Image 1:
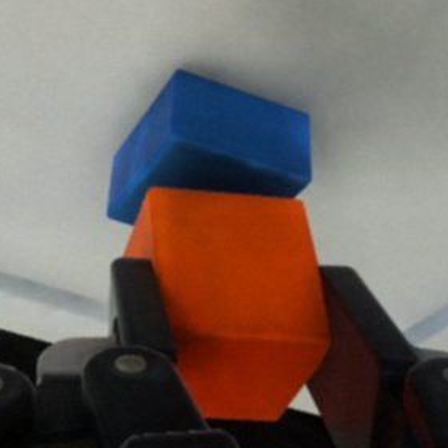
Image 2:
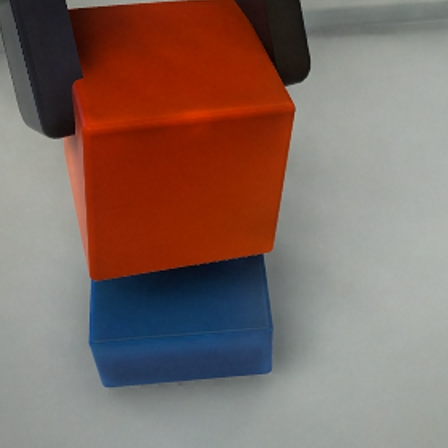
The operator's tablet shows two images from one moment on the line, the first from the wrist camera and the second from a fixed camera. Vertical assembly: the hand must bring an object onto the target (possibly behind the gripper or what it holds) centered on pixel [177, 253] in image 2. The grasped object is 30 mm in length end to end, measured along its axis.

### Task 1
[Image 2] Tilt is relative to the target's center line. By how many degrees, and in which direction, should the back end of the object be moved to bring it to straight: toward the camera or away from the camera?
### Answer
7°, toward the camera
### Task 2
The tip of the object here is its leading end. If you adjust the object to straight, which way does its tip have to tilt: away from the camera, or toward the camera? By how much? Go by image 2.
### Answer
Away from the camera, 7 degrees
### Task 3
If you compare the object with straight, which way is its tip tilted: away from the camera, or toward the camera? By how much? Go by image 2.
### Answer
Toward the camera, 7 degrees
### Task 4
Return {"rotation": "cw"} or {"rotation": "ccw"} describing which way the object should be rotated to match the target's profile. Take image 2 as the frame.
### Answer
{"rotation": "cw"}
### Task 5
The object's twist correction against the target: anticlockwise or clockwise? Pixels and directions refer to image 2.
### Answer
The twist correction is clockwise.
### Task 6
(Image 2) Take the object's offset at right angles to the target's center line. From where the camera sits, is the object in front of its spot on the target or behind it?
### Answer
behind
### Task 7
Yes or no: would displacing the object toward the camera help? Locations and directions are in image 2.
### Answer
Yes
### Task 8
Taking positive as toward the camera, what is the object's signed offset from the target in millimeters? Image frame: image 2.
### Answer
-3.1 mm
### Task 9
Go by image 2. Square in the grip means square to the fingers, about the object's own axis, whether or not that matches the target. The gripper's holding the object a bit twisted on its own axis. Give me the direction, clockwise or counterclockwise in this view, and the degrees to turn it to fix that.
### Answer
Counterclockwise, 8°
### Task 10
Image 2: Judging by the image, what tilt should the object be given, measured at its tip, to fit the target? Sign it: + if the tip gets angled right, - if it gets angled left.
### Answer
7°
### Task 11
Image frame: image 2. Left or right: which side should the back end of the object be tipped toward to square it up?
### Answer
Left
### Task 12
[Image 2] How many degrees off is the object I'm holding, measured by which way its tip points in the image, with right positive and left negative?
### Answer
-7°
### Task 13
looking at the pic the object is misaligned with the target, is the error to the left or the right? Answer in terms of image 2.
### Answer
to the left
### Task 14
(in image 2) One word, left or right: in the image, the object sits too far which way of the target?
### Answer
left
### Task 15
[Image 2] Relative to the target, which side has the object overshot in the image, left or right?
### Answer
Left
